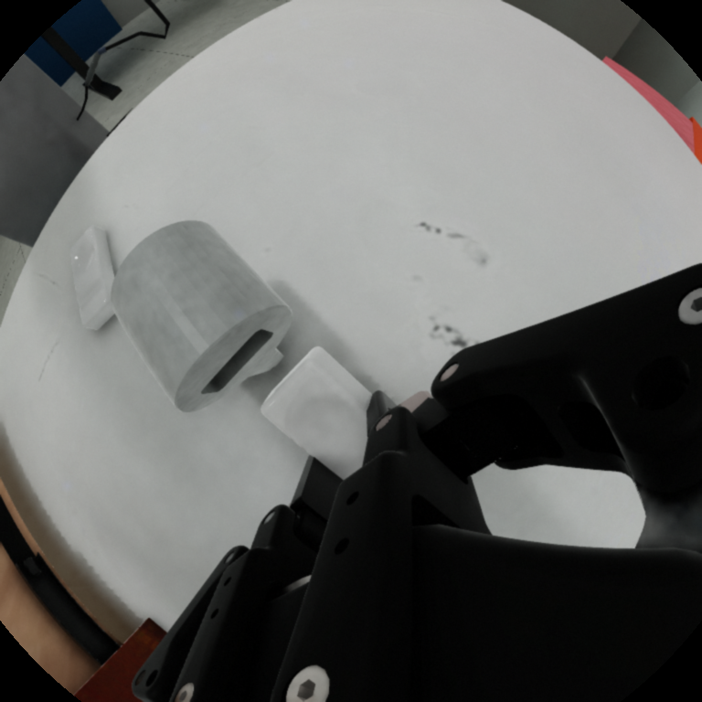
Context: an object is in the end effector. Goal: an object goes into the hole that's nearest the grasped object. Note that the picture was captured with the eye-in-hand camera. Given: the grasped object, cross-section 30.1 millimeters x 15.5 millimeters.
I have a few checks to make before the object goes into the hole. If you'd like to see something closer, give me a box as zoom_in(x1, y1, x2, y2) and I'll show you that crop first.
zoom_in(180, 310, 420, 550)
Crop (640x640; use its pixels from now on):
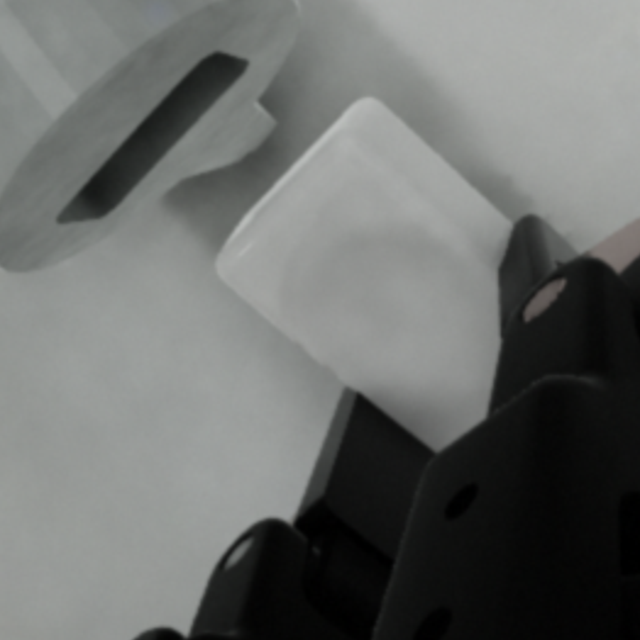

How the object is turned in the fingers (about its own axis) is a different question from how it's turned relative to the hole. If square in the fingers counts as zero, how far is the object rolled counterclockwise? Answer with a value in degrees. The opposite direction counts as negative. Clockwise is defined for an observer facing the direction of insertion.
12

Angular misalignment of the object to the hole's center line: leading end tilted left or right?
Left

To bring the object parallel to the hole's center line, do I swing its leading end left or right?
Right

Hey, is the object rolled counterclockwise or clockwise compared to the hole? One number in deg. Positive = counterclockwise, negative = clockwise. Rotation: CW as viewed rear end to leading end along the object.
19

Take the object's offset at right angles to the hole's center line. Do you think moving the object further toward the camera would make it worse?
No

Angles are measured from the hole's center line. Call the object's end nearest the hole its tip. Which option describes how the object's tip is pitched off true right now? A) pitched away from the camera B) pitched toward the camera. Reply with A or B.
B

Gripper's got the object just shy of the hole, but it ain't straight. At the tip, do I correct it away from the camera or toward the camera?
Away

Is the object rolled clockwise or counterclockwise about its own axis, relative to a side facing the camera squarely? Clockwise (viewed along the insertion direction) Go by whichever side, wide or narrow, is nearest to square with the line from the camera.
Counterclockwise
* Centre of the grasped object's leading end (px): x=284, y=177
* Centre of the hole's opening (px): x=152, y=141
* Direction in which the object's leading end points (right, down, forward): [-0.72, -0.68, -0.14]
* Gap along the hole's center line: 14.4 mm
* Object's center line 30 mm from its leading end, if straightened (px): x=443, y=343
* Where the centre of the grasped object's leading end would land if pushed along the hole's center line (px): x=212, y=99
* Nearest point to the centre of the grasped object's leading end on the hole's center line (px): x=225, y=224
